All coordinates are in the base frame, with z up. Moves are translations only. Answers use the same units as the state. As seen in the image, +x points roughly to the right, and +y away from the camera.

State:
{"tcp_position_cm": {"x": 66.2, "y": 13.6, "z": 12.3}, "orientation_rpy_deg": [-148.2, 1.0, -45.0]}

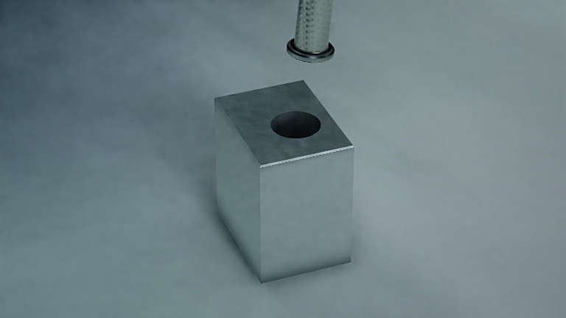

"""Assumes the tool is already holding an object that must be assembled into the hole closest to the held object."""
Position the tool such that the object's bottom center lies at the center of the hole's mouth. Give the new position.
{"x": 65.8, "y": 12.6, "z": 10.2}
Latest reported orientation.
[-148.2, 1.0, -45.0]
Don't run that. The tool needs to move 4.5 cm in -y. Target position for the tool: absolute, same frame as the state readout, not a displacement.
{"x": 66.2, "y": 9.1, "z": 12.3}
